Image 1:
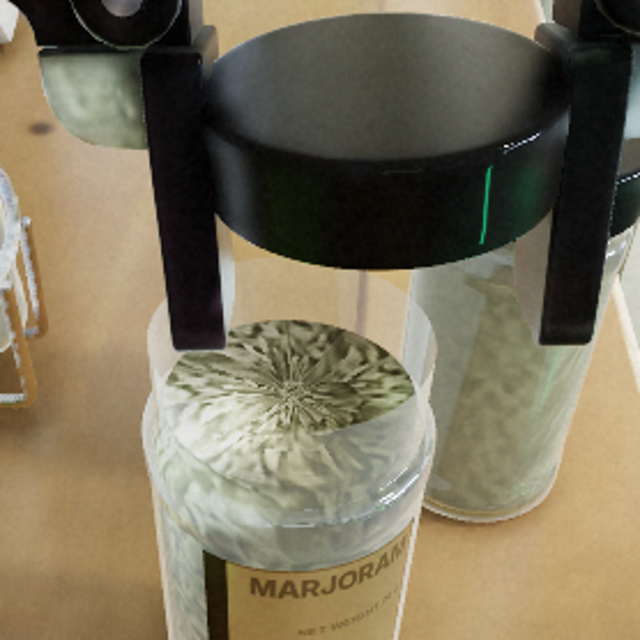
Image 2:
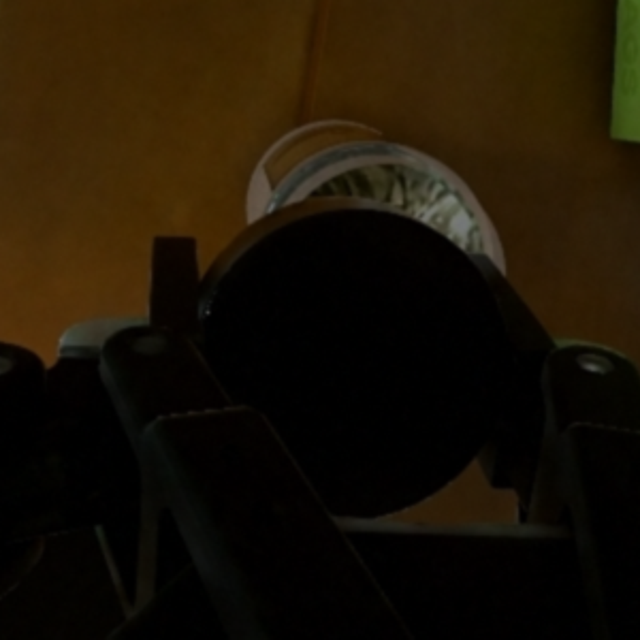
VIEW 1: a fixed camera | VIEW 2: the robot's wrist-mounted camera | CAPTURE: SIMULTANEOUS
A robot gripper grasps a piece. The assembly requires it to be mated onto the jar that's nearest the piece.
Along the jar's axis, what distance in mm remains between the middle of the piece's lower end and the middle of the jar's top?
32.2 mm
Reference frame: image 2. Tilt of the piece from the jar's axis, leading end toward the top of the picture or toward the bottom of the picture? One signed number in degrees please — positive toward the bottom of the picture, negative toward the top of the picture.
-1
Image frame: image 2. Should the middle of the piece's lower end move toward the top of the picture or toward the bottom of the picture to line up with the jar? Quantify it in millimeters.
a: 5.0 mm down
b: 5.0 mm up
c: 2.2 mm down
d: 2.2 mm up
b
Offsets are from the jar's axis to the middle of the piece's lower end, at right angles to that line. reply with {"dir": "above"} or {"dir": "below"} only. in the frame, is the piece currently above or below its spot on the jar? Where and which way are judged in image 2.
{"dir": "below"}
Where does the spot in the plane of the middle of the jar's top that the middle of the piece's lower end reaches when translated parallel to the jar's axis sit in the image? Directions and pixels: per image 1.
[363, 372]
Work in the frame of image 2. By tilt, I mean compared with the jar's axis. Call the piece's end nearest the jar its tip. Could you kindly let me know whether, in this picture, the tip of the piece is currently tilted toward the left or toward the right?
The tip is tilted toward the left.
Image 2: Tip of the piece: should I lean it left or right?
Right.
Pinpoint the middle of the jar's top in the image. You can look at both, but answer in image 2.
[377, 267]
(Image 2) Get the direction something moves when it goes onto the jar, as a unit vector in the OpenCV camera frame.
[0.02, -0.12, 0.99]
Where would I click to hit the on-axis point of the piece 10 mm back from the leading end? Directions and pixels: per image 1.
[382, 98]
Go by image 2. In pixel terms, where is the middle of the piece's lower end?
[334, 343]
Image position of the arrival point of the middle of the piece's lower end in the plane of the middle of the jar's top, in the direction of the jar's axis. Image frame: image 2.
[315, 294]
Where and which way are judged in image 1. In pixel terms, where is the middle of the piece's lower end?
[382, 175]
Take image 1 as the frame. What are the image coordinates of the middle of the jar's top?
[291, 394]
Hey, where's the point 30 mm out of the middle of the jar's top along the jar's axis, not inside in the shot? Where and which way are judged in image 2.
[407, 307]
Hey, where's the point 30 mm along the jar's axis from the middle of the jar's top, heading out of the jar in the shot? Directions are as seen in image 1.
[297, 210]
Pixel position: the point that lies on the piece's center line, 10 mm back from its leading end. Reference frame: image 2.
[349, 364]
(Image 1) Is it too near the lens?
No
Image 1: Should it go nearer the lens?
Yes
